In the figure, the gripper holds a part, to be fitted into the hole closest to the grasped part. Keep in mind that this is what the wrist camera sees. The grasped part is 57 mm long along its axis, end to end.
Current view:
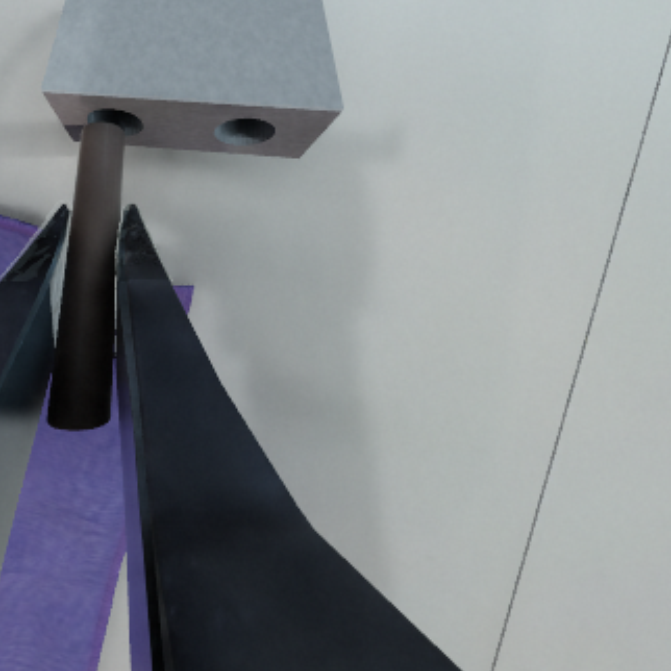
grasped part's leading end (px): [103, 132]
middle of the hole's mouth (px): [115, 123]
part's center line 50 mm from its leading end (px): [83, 369]
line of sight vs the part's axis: 68 degrees
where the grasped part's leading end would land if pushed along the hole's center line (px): [103, 129]

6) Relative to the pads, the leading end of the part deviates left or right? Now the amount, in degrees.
0 degrees

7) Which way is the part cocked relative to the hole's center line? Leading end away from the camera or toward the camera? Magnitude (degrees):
away, 3 degrees

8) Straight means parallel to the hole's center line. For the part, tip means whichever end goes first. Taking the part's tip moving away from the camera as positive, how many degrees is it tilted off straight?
3°

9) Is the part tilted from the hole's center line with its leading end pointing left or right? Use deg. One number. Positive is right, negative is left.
-4

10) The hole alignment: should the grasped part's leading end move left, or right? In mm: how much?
right, 2.8 mm

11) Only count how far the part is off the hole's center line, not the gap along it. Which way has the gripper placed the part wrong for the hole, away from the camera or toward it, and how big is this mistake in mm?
Away from the camera, 6.0 mm.

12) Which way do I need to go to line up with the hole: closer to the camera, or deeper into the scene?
Closer to the camera.
